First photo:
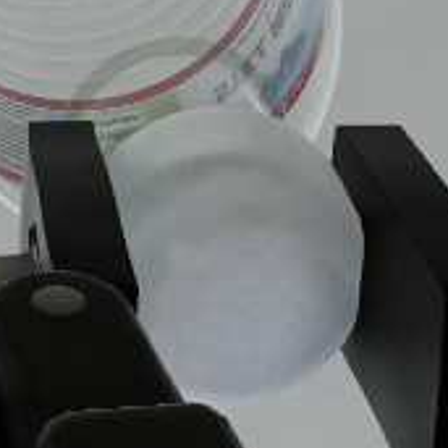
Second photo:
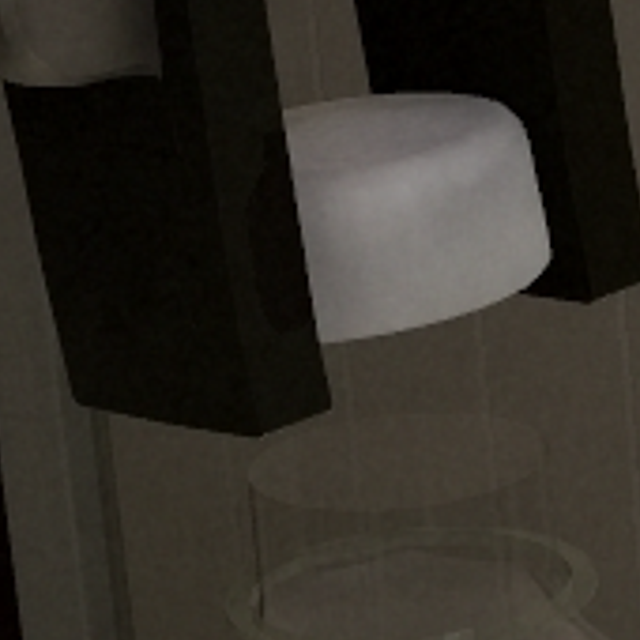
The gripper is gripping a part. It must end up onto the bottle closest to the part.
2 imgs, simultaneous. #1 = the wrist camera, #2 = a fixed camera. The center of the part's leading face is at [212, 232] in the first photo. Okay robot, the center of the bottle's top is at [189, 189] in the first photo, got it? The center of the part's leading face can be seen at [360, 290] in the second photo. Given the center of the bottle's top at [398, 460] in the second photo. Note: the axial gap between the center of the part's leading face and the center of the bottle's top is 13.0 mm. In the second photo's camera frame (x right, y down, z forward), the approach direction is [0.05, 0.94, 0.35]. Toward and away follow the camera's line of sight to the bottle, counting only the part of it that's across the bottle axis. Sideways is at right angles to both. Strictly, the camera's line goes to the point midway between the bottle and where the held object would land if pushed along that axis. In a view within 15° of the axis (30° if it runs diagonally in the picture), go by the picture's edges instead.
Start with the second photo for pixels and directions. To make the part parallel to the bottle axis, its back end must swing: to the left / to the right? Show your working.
Leading end at [360, 290]
10 mm back along its center line: [337, 159]
If it were straight, that would be at [347, 159]
The difference has a component of 10.4 px to the left
At about 13.81 px/mm, that's 10.4 / 13.81 = 0.8 mm
Its back end leans asin(0.8 / 10) = 5° that way, so its leading end points to the right
Answer: Right

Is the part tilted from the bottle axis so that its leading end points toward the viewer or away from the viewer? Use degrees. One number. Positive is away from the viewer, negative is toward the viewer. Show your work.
Leading end at [360, 290]
10 mm back along its center line: [337, 159]
If it were straight, that would be at [347, 159]
The difference has a component of 1.3 px away from the viewer
At about 3.58 px/mm, that's 1.3 / 3.58 = 0.4 mm
Its back end leans asin(0.4 / 10) = 2° that way, so its leading end points toward the viewer
Answer: -2

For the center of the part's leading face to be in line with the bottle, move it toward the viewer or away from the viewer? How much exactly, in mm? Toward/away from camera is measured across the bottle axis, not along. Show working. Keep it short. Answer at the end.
The second photo: leading end at [360, 290], bottle at [398, 460]
The first photo: leading end at [212, 232], bottle at [189, 189]
Let g be the gap along the axis, d the offset away from the second photo's camera, and s the offset to the right in the second photo
s ≈ -1.5 mm
In the second photo it looks 12.8 mm out along the axis: 0.95 g + 0.31 d = 12.8
In the first photo it looks 0.5 mm across the axis (right is positive): 0.9 d + 0.44 s = 0.5
Solving: g = 13.1 mm, d = 1.3 mm
Answer: Toward, 1.3 mm

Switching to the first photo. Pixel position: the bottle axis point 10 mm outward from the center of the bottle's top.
[208, 234]

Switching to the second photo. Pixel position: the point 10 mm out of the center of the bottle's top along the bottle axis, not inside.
[386, 332]

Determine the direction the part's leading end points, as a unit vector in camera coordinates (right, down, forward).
[0.13, 0.94, 0.32]

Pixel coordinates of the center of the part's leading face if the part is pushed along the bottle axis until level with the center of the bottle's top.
[377, 456]

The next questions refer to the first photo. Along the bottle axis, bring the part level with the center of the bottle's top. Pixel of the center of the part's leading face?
[188, 173]

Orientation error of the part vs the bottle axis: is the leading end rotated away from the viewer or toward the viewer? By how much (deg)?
Away, 5 degrees

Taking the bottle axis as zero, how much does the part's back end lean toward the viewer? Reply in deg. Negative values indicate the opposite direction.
5
